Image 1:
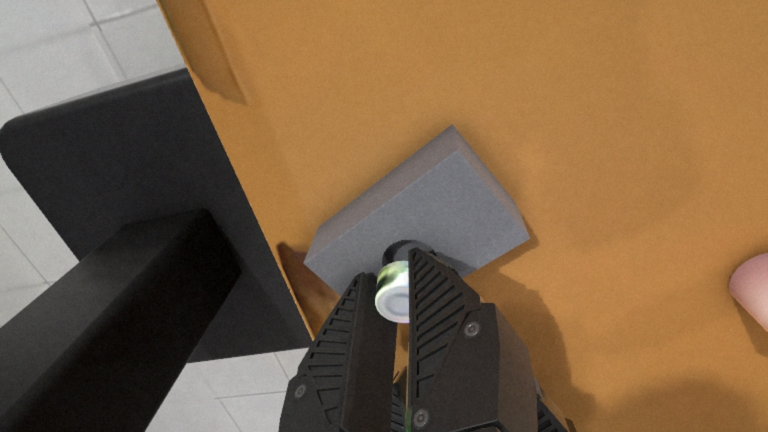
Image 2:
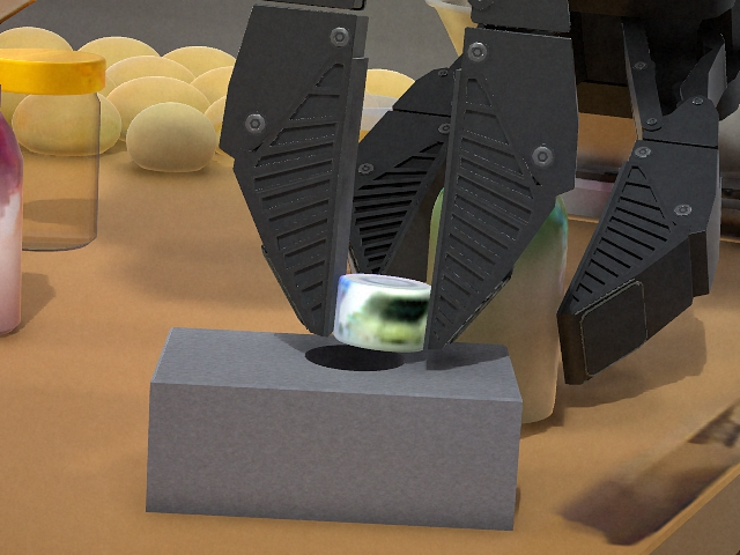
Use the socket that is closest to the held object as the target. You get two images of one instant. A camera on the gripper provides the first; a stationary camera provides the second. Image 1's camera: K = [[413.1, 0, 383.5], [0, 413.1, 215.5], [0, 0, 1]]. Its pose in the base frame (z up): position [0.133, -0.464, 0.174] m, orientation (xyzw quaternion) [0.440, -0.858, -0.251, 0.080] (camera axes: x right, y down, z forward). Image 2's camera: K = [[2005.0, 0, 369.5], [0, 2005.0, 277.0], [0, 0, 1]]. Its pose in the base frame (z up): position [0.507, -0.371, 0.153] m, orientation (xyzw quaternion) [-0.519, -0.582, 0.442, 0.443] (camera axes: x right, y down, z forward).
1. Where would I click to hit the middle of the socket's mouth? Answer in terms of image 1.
(409, 262)
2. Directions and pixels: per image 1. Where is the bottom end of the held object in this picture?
(404, 278)
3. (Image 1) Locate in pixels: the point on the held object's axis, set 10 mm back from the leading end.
(403, 296)
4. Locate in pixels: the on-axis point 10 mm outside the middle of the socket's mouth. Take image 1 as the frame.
(409, 277)
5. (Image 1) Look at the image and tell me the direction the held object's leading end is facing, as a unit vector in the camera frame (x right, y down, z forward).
[0.07, -0.59, 0.80]
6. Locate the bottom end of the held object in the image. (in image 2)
(379, 343)
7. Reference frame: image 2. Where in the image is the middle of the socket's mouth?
(355, 357)
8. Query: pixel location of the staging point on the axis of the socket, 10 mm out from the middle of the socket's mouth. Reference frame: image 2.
(357, 316)
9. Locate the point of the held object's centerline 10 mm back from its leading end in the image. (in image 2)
(384, 302)
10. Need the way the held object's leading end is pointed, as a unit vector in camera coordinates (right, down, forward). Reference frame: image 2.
[-0.12, 0.98, 0.13]
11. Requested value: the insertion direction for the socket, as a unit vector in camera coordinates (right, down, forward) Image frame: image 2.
[-0.06, 0.97, 0.22]
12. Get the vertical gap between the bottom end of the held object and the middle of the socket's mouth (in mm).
3 mm
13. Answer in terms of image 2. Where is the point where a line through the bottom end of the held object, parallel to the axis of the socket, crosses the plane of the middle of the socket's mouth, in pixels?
(379, 355)
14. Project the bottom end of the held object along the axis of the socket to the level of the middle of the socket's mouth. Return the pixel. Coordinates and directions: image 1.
(404, 274)
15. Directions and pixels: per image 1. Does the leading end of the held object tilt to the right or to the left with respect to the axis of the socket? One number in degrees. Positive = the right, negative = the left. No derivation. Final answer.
-1
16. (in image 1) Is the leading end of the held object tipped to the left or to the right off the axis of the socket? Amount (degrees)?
Left, 1°
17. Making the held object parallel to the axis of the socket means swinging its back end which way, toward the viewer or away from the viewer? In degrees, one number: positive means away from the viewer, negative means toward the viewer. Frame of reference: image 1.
-6
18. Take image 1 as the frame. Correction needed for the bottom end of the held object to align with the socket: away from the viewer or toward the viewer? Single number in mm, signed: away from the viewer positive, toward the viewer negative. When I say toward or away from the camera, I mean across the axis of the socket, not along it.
-6
